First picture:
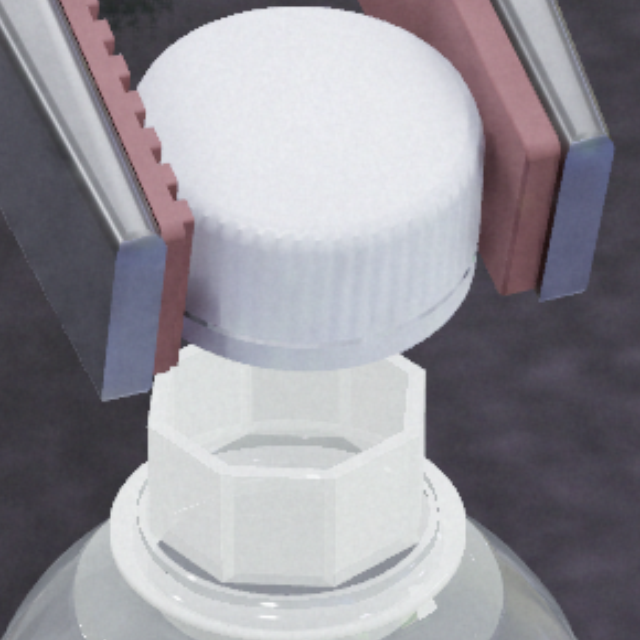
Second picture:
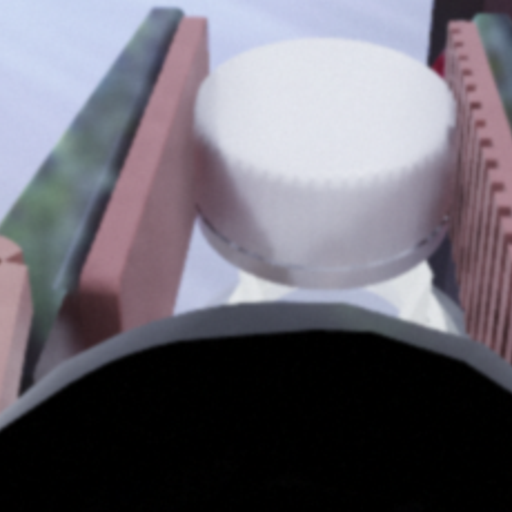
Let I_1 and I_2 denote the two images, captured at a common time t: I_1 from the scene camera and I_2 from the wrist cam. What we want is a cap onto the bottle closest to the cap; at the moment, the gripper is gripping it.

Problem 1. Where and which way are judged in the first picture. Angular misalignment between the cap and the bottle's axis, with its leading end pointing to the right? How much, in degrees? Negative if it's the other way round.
-3
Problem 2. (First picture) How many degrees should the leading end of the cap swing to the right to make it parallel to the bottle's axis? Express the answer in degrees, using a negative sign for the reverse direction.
3
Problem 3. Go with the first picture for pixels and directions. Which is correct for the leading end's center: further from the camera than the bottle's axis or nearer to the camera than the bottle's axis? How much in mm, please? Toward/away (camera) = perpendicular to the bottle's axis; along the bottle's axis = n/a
2 mm further
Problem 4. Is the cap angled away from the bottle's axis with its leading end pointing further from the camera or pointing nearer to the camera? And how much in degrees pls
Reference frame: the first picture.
9° further
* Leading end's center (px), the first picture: (298, 247)
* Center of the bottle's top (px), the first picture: (286, 397)
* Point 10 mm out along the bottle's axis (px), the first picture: (286, 302)
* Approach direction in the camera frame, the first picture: [0.02, 0.81, 0.58]
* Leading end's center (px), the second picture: (321, 203)
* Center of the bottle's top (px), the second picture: (334, 268)
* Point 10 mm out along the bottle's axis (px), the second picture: (335, 217)
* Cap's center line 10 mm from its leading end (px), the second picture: (323, 134)
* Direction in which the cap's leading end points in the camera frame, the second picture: [0.02, 0.83, 0.56]
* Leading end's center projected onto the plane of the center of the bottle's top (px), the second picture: (321, 277)
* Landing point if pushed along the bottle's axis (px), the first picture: (299, 383)
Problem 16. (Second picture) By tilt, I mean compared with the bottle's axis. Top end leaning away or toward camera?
away
